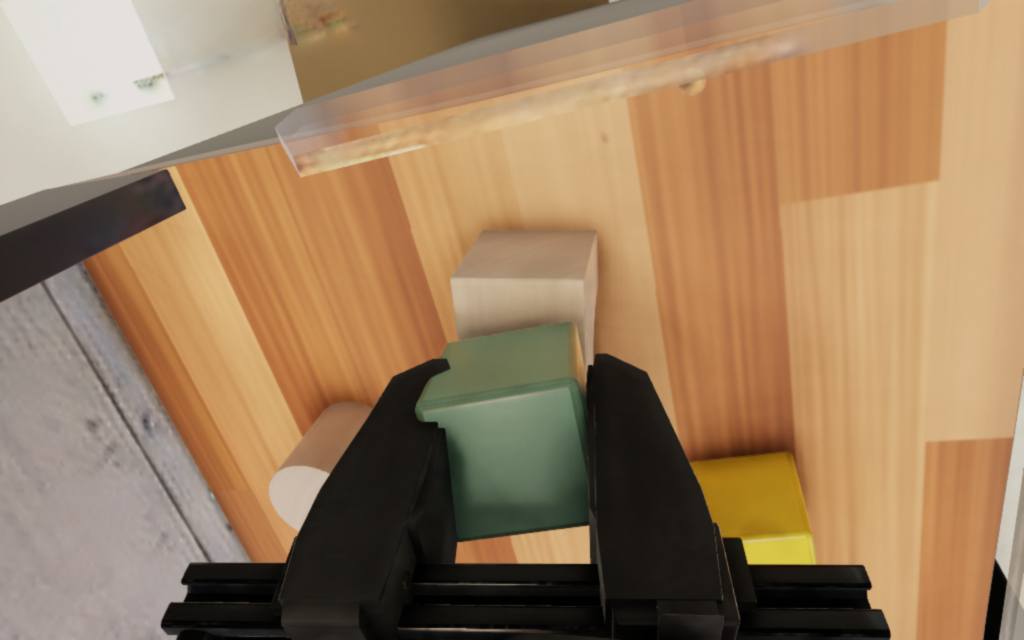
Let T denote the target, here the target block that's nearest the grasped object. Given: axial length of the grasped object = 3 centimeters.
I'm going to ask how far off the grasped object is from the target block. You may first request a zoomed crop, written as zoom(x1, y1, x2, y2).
zoom(280, 30, 890, 640)
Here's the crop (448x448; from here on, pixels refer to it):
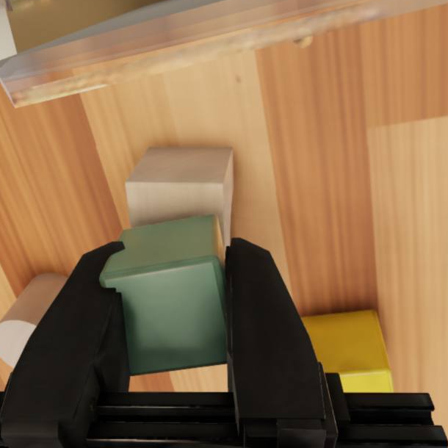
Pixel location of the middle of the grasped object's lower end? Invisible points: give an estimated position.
(177, 264)
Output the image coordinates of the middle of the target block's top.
(179, 271)
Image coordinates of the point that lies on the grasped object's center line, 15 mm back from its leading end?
(174, 289)
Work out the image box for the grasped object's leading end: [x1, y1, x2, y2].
[119, 211, 234, 313]
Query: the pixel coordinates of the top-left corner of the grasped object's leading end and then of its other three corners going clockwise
(119, 228), (216, 211), (234, 300), (142, 313)
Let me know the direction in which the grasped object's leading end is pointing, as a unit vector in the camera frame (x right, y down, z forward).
[0.08, -0.33, 0.94]
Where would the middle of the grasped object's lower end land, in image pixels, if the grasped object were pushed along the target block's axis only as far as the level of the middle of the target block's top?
(183, 249)
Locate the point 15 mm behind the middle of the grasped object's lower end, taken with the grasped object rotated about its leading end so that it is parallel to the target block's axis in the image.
(166, 297)
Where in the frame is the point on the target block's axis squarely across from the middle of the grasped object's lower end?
(174, 287)
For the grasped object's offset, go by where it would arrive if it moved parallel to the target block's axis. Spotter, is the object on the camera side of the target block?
Yes
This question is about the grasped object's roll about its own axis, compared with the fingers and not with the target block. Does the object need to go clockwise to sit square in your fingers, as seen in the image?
Yes
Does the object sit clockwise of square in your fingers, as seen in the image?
No
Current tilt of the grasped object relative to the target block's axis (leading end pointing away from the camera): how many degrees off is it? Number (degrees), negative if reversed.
11
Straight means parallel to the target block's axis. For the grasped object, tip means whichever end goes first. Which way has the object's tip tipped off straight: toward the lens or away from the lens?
Away from the lens, by 11°.
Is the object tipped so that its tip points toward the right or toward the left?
Its tip points toward the left.
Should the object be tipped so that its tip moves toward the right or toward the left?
Its tip should move toward the right.
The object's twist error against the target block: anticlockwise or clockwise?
The twist error is anticlockwise.
